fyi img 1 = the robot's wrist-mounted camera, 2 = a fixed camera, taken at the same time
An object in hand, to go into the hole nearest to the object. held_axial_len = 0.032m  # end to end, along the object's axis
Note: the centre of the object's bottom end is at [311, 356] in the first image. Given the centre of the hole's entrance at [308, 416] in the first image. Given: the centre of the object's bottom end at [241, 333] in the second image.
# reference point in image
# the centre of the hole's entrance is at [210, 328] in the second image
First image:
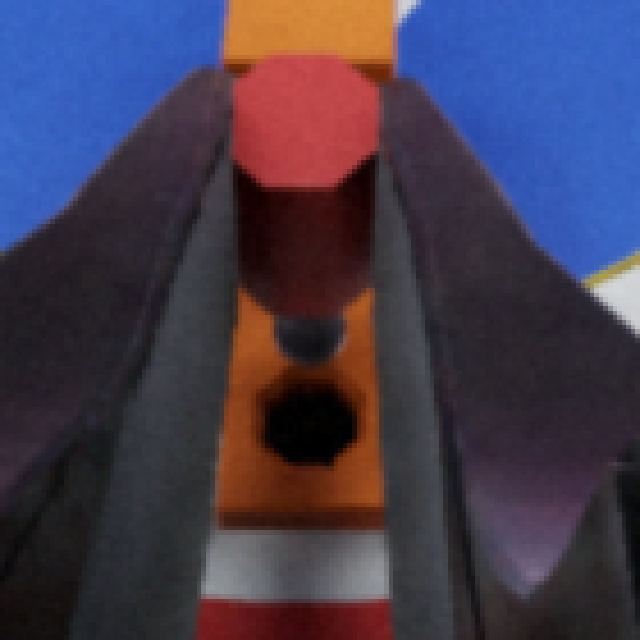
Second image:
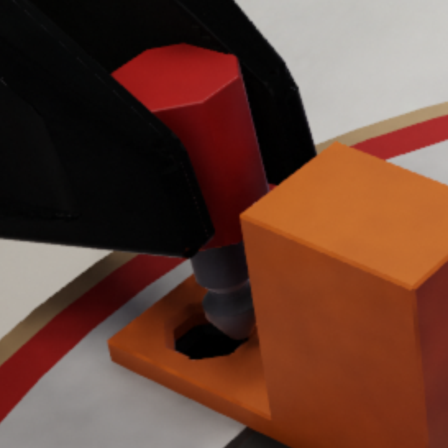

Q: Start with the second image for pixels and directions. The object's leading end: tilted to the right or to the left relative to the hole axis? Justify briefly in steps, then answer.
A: Leading end at [241, 333]
30 mm back along its center line: [177, 87]
If it were straight, that would be at [200, 95]
The difference has a component of 21.7 px to the left
At about 10.99 px/mm, that's 21.7 / 10.99 = 2.0 mm
Its back end leans asin(2.0 / 30) = 4° that way, so its leading end points to the right
Final answer: right
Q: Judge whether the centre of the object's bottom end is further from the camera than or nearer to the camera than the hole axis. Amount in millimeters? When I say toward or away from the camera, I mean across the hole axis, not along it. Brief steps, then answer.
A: The second image: leading end at [241, 333], hole at [210, 328]
The first image: leading end at [311, 356], hole at [308, 416]
Let g be the gap along the axis, d the offset away from the second image's camera, and s the offset to the right in the second image
s ≈ 3.0 mm
In the second image it looks -1.1 mm out along the axis: 0.76 g + 0.65 d - 0.01 s = -1.1
In the first image it looks 4.5 mm out along the axis: 0.57 g - 0.57 d + 0.59 s = 4.5
Solving: g = 1.4 mm, d = -3.3 mm
Final answer: 3.3 mm nearer
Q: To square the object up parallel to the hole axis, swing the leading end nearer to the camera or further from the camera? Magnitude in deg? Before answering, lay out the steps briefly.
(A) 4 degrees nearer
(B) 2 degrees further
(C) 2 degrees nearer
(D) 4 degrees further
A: Leading end at [241, 333]
30 mm back along its center line: [177, 87]
If it were straight, that would be at [200, 95]
The difference has a component of 12.4 px further from the camera
At about 5.9 px/mm, that's 12.4 / 5.9 = 2.1 mm
Its back end leans asin(2.1 / 30) = 4° that way, so its leading end points nearer to the camera
Final answer: D
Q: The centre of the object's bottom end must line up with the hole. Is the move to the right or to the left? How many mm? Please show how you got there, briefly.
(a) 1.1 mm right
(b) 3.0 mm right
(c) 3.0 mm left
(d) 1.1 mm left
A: Leading end at [241, 333], hole at [210, 328]
Gap along the axis ≈ 1.4 mm
Pushed straight in, it lands at [243, 344]
Its miss has a component of 29.7 px to the right
Scale that way ≈ 9.92 px/mm
Offset = 29.7 / 9.92 = 3.0 mm
Final answer: c
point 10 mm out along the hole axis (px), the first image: [305, 336]
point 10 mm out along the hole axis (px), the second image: [196, 255]
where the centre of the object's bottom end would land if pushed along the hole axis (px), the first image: [311, 367]
